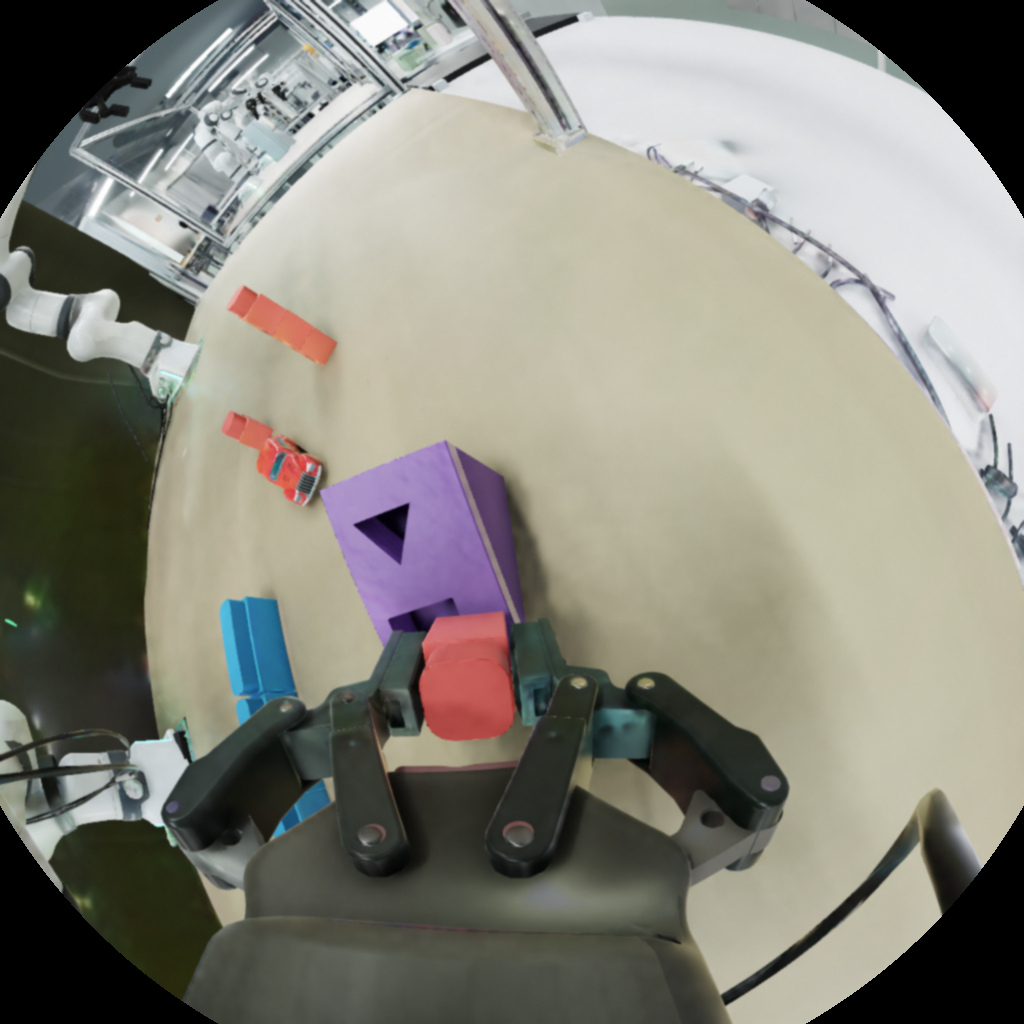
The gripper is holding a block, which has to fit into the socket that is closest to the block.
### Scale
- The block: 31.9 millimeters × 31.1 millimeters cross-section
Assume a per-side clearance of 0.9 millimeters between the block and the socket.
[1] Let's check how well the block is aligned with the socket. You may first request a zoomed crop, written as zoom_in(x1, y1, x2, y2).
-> zoom_in(330, 520, 620, 810)
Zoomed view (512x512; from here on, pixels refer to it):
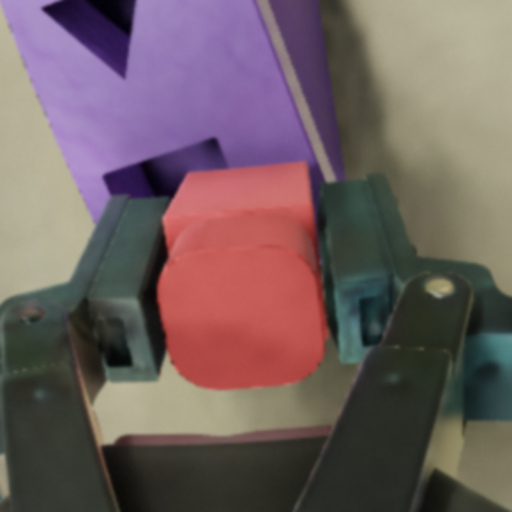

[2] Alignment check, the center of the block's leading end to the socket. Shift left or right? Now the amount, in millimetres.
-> 19.0 mm left

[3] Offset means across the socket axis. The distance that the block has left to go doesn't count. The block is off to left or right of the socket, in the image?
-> Right

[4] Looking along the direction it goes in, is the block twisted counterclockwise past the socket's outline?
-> No.

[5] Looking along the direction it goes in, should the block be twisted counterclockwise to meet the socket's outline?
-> Yes.

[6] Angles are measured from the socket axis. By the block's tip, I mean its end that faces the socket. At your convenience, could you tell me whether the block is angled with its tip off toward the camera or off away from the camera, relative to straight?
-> Away

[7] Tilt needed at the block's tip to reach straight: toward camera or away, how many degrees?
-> Toward, 6.9°

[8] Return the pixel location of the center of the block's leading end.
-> x=254, y=225

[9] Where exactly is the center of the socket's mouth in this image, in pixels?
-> x=182, y=212

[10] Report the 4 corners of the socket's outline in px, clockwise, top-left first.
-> x=101, y=174, x=215, y=136, x=263, y=247, x=152, y=281

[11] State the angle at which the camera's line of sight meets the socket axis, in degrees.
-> 25.1

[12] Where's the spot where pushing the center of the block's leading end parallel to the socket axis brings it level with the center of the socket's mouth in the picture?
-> x=254, y=220

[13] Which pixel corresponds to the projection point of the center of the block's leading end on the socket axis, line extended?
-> x=180, y=217

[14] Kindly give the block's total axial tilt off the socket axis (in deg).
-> 7.2
